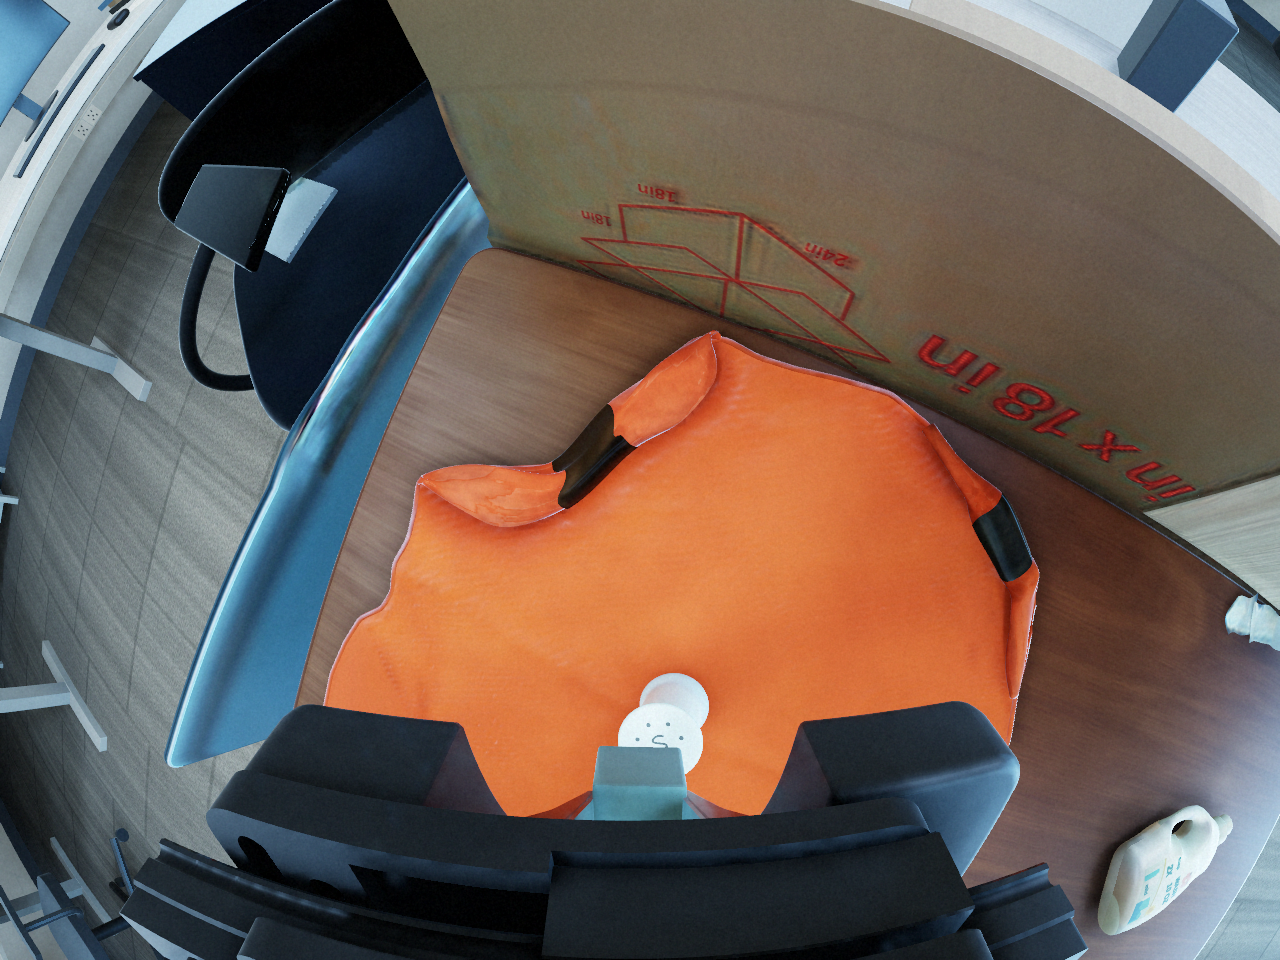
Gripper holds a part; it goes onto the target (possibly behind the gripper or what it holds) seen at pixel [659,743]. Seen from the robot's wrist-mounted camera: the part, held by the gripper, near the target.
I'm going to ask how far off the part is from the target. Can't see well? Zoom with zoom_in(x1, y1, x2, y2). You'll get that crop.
zoom_in(520, 640, 730, 850)
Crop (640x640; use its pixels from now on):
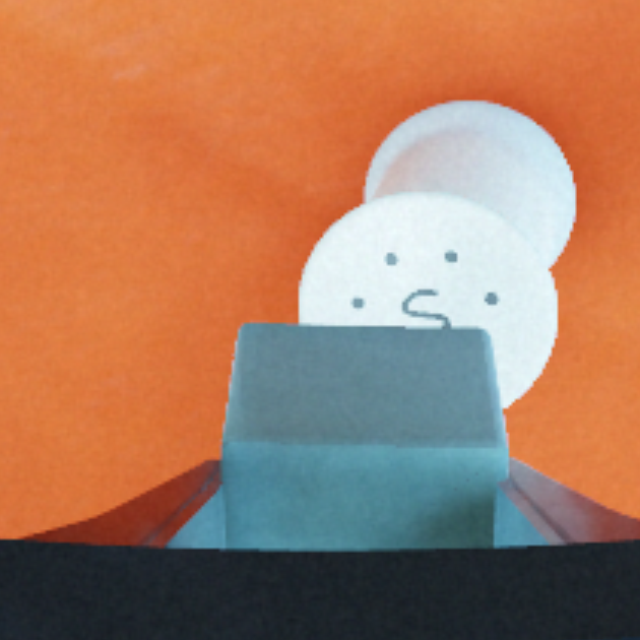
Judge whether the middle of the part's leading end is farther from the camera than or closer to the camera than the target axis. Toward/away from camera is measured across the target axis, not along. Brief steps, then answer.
Leading end at x=361, y=421, target at x=425, y=315
Gap along the axis ≈ 27.5 mm
Pushed straight on, it lands at x=401, y=328
Its miss has a component of 20.8 px farther from the camera
Scale that way ≈ 8.1 px/mm
Offset = 20.8 / 8.1 = 2.6 mm
Answer: farther
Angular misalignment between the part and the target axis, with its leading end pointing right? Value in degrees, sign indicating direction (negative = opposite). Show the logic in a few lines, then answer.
Leading end at x=361, y=421
20 mm back along its center line: x=361, y=536
If it were straight, that would be at x=324, y=507
The difference has a component of 45.6 px right
At about 11.58 px/mm, that's 45.6 / 11.58 = 3.9 mm
Its tail end leans asin(3.9 / 20) = 11° that way, so its leading end points left
Answer: -11
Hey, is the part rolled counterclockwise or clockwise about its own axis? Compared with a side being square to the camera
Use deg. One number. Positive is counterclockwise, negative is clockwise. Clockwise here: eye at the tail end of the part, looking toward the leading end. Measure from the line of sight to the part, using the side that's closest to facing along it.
-1
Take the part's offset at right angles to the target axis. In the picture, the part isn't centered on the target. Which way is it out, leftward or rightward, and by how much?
Leftward, 2.0 mm
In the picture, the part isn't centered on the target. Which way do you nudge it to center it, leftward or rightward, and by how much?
Rightward, 2.0 mm
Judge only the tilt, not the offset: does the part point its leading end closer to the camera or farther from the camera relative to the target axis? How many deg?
5° closer
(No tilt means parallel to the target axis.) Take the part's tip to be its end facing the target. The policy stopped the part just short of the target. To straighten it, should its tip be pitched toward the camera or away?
Its tip should be pitched away from the camera.
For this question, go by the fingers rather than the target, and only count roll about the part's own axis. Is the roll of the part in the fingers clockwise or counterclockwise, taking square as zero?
clockwise
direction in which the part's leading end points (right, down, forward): [0.00, -0.02, 1.00]
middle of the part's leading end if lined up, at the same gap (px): x=390, y=407
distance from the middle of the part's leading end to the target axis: 3.3 mm
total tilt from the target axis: 12°
